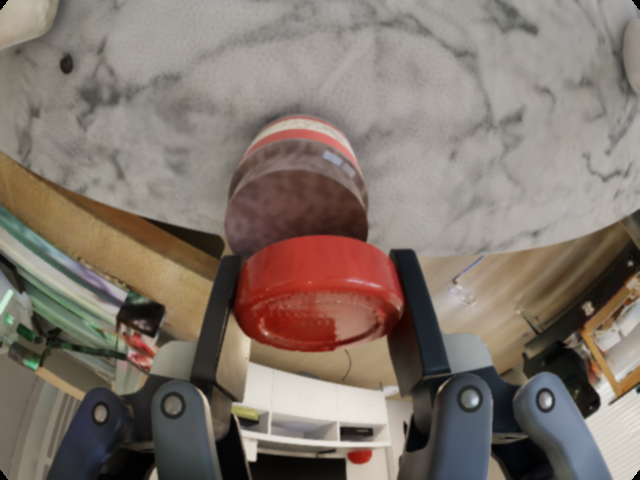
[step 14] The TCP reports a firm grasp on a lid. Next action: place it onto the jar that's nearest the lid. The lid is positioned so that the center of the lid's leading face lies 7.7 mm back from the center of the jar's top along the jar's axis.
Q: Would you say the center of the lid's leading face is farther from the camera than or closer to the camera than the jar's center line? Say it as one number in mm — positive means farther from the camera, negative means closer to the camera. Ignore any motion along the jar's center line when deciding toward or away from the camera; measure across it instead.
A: +11.6

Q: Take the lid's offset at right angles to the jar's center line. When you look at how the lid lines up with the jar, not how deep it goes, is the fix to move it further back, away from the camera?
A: No

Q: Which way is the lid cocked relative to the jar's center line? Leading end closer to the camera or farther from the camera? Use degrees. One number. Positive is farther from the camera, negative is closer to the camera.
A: -10.3

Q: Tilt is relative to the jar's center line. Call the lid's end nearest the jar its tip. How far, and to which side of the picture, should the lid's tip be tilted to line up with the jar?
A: 1.8° to the right

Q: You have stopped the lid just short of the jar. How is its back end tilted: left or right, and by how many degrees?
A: Right, 1.8°
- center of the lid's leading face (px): (317, 286)
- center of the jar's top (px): (295, 236)
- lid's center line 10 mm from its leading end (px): (319, 319)
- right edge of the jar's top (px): (368, 238)
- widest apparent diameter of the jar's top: 144 px
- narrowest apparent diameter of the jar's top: 115 px
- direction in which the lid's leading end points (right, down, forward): [-0.04, -0.76, 0.65]
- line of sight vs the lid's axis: 59.4°
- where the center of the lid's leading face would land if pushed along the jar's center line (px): (317, 267)
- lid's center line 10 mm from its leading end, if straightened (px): (318, 315)
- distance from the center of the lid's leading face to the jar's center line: 13.2 mm
